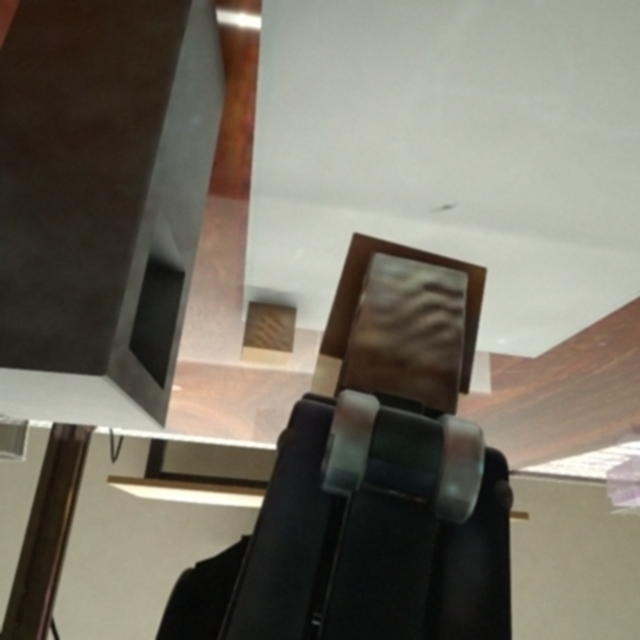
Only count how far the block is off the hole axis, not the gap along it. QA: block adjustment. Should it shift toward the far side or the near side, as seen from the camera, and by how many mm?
Near side, 1.7 mm

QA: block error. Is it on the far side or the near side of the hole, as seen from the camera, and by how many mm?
Far side, 1.7 mm

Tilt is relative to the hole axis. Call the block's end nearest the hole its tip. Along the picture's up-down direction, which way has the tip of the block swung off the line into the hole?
Upward

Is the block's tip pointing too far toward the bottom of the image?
No

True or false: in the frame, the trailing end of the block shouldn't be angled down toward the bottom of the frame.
True

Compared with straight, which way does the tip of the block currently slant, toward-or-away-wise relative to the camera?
Away from the camera
